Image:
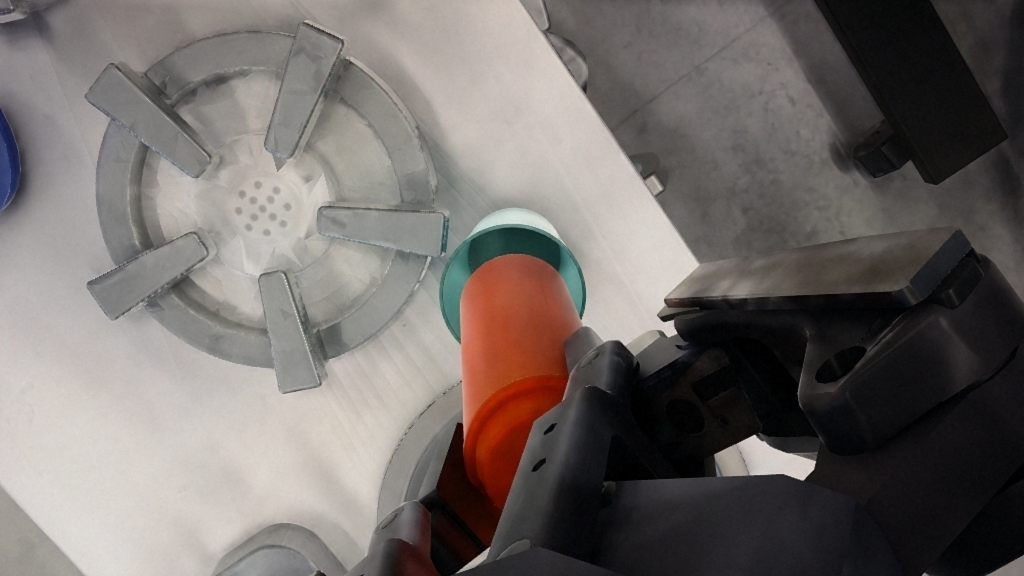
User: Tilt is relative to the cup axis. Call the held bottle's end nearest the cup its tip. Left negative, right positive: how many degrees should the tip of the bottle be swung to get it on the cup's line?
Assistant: 5°
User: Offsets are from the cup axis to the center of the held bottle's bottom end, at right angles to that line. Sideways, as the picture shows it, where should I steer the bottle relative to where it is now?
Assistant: Further left
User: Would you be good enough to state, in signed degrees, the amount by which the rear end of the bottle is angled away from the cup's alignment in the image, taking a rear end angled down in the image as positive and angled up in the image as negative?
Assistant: +7°
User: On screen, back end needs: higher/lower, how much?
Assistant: Higher, 7°
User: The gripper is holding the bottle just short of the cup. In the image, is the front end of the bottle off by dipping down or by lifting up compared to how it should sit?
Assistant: up
